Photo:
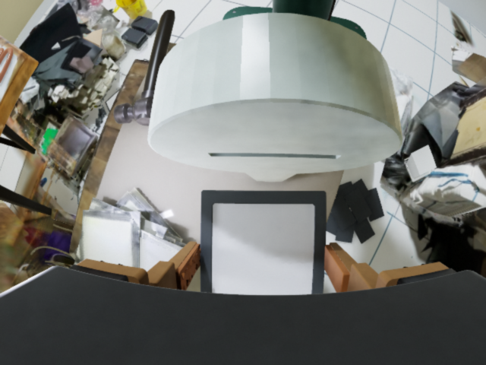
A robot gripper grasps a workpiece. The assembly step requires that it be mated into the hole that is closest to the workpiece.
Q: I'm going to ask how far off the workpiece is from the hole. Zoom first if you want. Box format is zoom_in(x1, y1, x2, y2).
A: zoom_in(170, 100, 430, 360)
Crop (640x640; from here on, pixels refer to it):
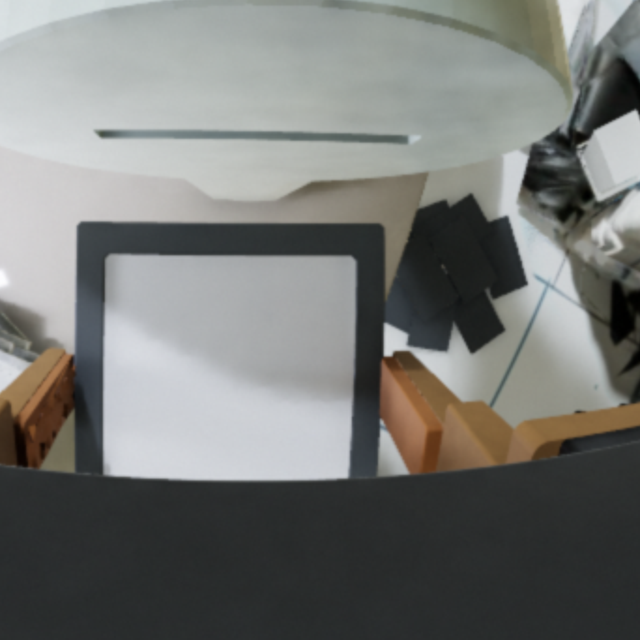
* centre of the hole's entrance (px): (258, 135)
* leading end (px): (231, 223)
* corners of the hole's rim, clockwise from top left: (92, 129), (422, 136), (411, 144), (100, 138)
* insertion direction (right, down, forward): [0.03, -0.99, 0.12]
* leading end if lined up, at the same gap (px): (257, 223)
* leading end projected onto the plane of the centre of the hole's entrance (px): (232, 135)
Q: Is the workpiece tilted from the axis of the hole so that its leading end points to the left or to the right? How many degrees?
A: left, 1°
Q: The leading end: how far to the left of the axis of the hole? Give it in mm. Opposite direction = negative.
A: +6
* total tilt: 1°
